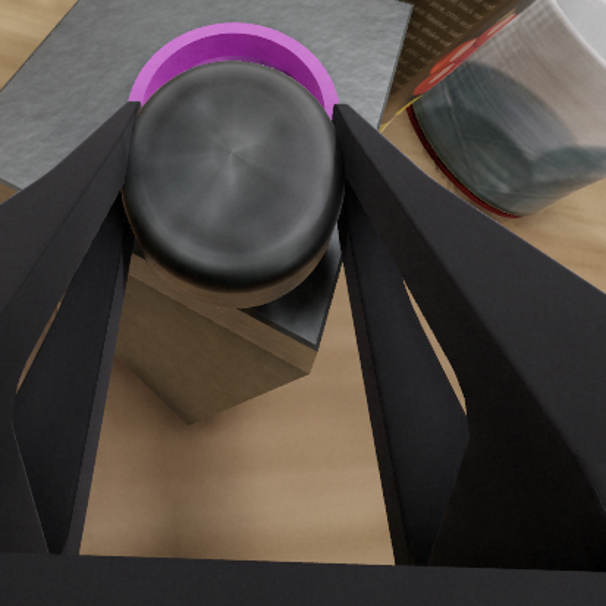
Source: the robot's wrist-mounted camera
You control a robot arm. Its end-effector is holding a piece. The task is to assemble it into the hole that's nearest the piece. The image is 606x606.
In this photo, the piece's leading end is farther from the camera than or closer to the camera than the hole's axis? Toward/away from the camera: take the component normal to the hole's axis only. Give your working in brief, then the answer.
Leading end at (232, 187), hole at (232, 106)
Gap along the axis ≈ 12.1 mm
Pushed straight in, it lands at (234, 211)
Its miss has a component of 104.5 px closer to the camera
Scale that way ≈ 4.07 px/mm
Offset = 104.5 / 4.07 = 25.7 mm
So: Closer
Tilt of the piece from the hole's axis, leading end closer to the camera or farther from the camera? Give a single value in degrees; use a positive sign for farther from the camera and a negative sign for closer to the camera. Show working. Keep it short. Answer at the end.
If it were straight, the piece would be seen about 23° from end-on
It's seen about 19° from end-on
Its tail end leans 23 - 19 = 4° closer to the camera, so its leading end points farther from the camera
So: +4
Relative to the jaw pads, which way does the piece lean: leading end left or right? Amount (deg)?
Right, 1 degree
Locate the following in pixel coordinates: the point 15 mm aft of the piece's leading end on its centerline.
(232, 159)
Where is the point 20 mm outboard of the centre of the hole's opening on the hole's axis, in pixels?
(230, 59)
